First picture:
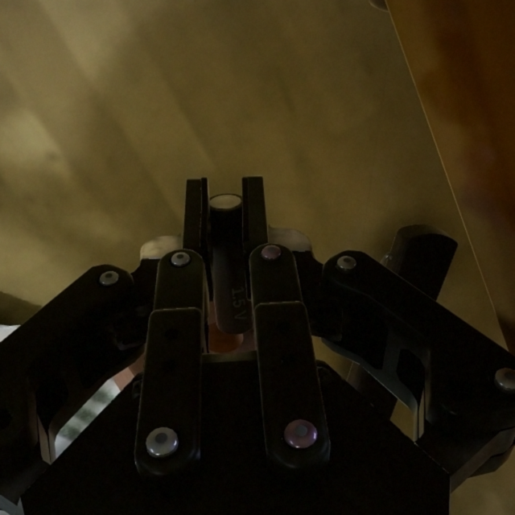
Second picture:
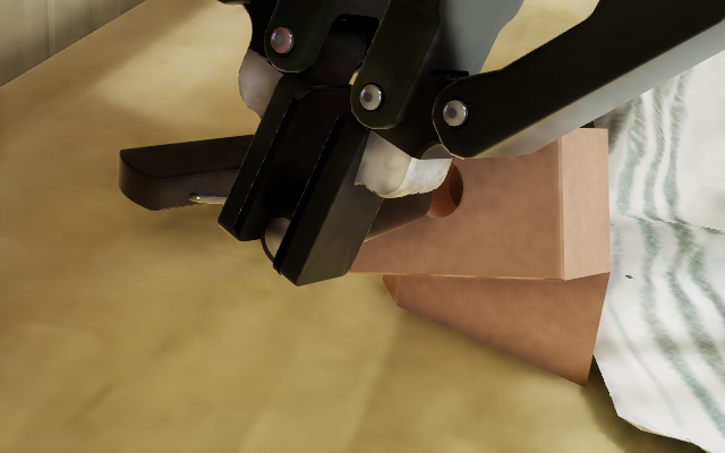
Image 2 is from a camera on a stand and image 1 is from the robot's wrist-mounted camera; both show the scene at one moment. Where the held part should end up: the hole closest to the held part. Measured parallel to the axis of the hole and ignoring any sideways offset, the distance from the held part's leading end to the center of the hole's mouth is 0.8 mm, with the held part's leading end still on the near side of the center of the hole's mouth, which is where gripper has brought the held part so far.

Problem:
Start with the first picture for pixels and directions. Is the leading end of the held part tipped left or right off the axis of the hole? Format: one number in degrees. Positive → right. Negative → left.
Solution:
6

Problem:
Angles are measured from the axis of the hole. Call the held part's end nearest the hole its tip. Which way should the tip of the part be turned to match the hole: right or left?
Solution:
Left

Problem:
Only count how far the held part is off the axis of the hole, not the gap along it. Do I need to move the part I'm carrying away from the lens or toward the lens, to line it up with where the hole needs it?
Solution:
I need to move it toward the lens.

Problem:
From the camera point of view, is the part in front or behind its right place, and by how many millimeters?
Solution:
Behind, 4.6 mm

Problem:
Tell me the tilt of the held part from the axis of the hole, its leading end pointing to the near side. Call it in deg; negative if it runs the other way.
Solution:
9

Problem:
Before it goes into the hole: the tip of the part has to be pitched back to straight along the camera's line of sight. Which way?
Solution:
Away from the lens

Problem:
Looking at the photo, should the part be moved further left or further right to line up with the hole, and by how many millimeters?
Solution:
Further left, 5.1 mm

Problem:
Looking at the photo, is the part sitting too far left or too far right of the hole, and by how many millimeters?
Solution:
Too far right, 5.1 mm
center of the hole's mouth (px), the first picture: (222, 336)
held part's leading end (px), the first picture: (236, 326)
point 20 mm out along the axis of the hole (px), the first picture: (222, 296)
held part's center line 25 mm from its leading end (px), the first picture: (231, 268)
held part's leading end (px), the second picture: (412, 191)
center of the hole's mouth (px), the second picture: (437, 187)
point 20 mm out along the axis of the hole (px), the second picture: (389, 189)
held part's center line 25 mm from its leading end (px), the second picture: (352, 213)
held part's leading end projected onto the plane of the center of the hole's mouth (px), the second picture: (414, 191)
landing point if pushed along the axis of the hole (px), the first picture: (236, 327)
